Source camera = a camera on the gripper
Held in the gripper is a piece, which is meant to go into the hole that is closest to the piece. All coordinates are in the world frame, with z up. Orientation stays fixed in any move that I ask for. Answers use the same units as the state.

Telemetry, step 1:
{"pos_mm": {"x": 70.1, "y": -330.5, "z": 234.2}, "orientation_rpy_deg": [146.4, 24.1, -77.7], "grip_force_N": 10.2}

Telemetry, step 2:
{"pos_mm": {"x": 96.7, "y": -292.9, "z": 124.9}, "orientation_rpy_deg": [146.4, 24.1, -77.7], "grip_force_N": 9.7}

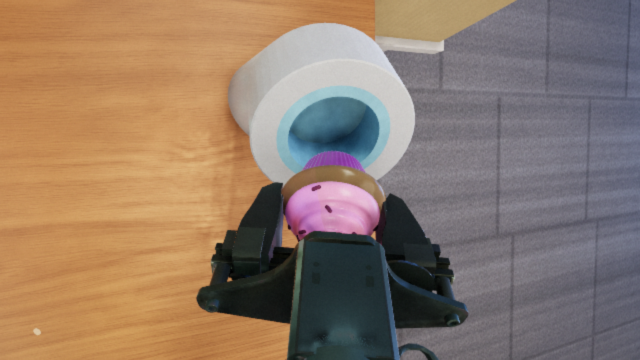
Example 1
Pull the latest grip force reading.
9.7 N

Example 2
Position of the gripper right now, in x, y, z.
{"x": 96.7, "y": -292.9, "z": 124.9}

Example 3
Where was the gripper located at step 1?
{"x": 70.1, "y": -330.5, "z": 234.2}
